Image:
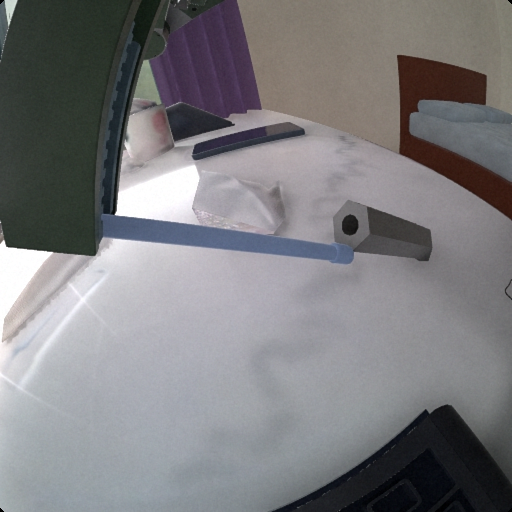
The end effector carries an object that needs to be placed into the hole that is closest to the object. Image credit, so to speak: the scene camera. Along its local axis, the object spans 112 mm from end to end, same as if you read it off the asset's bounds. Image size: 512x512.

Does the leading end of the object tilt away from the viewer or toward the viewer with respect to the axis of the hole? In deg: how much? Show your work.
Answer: If it were straight, the object would be seen about 40° from end-on
It's seen about 44° from end-on
Its back end leans 44 - 40 = 4° away from the viewer, so its leading end points toward the viewer
=> Toward, 4 degrees
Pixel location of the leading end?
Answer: (347, 255)
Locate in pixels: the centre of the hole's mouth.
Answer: (350, 224)
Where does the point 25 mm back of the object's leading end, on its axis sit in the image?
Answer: (289, 245)
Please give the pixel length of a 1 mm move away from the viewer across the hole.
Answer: 2.1
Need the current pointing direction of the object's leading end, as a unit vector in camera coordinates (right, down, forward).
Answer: [0.90, 0.11, 0.41]
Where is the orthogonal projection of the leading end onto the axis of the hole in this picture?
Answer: (348, 224)
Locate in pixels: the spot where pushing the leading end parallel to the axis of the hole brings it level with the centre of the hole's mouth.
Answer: (349, 255)
